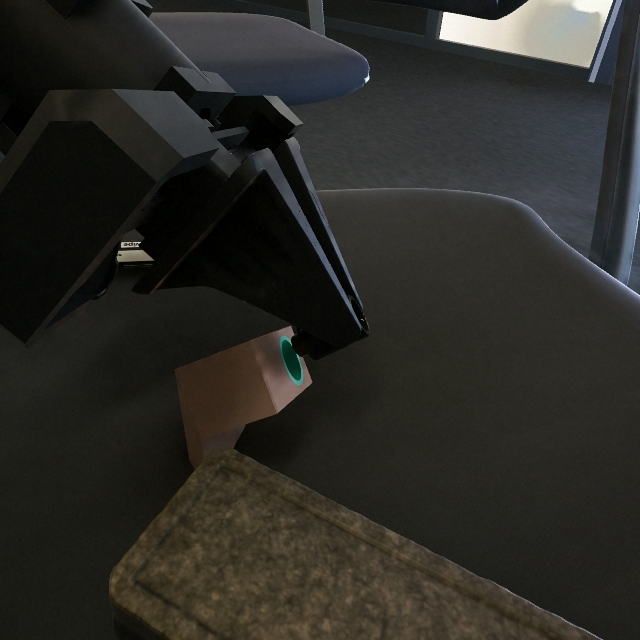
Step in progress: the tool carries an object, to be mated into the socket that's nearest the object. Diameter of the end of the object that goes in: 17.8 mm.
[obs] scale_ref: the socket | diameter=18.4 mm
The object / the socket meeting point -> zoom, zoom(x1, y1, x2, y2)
zoom(210, 240, 390, 420)
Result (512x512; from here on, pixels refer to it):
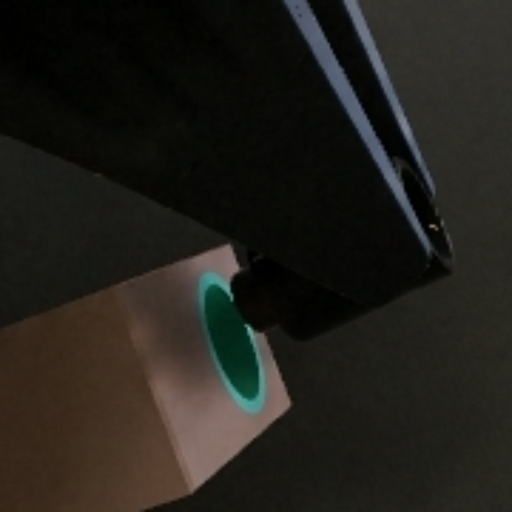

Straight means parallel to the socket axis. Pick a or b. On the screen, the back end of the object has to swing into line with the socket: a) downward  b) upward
a

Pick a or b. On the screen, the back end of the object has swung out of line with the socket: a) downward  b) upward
b

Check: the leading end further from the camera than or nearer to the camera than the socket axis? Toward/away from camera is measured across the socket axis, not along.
Nearer

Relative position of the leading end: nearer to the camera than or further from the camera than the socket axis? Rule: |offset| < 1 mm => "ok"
Nearer

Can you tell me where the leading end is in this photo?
(245, 305)

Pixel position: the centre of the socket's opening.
(232, 341)

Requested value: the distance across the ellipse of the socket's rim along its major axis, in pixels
123

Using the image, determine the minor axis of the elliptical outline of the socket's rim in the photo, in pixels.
38

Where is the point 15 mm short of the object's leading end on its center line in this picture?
(336, 259)

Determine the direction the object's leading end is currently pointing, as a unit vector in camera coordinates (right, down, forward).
[-0.86, 0.44, 0.26]

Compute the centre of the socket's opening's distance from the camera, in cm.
22.9 cm

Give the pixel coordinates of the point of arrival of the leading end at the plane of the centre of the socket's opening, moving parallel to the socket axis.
(203, 320)

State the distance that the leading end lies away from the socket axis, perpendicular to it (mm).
10.1
